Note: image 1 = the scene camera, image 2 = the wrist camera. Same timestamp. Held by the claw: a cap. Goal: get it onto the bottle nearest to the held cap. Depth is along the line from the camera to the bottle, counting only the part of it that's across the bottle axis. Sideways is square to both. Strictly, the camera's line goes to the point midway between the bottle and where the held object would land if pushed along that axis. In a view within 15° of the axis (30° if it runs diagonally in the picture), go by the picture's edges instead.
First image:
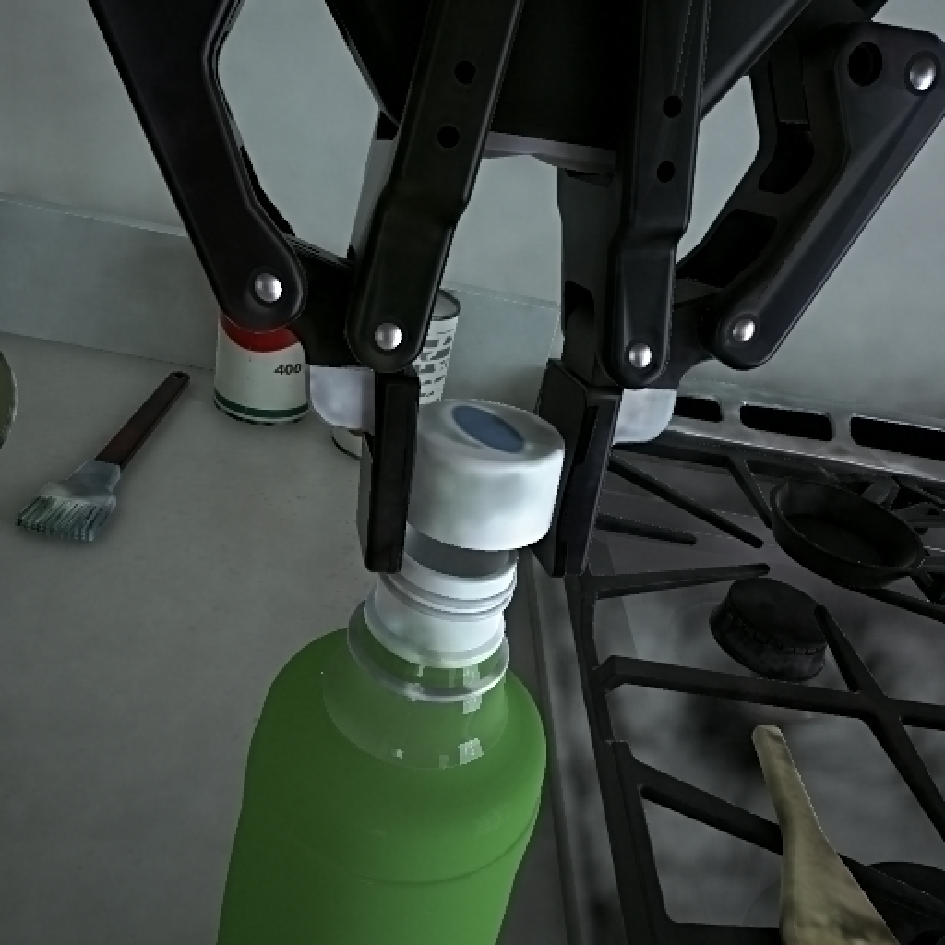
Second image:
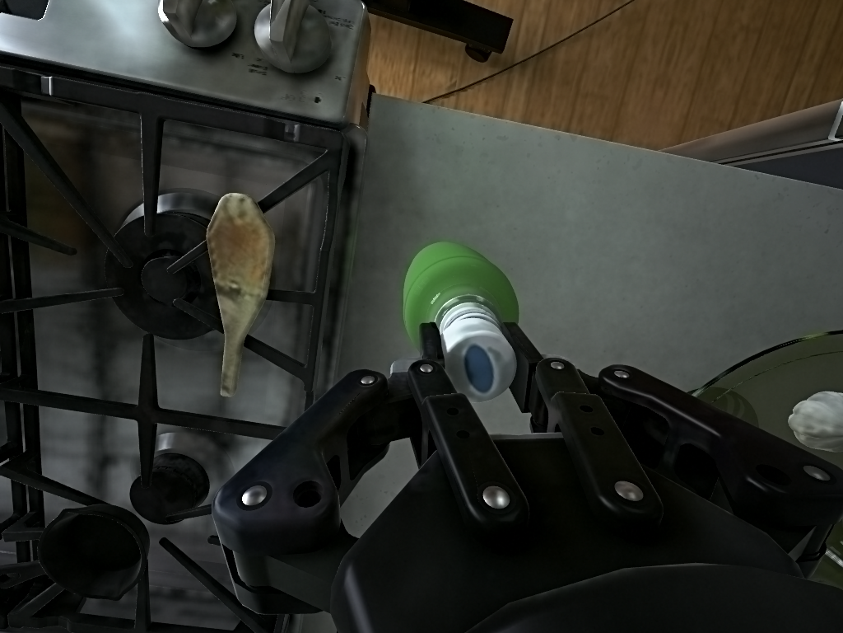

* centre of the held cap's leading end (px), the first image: [473, 508]
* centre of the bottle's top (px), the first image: [453, 540]
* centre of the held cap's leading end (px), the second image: [470, 352]
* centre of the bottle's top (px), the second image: [475, 343]
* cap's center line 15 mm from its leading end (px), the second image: [478, 367]
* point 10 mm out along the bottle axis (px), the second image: [478, 351]
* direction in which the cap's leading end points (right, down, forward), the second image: [-0.07, -0.30, 0.95]
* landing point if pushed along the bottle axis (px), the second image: [468, 347]
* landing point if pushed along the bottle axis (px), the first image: [466, 537]

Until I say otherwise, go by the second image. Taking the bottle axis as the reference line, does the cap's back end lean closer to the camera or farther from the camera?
farther

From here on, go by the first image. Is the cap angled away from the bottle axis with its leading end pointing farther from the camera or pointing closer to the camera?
closer

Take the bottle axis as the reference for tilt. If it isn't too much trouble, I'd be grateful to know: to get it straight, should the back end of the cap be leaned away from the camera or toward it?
Toward
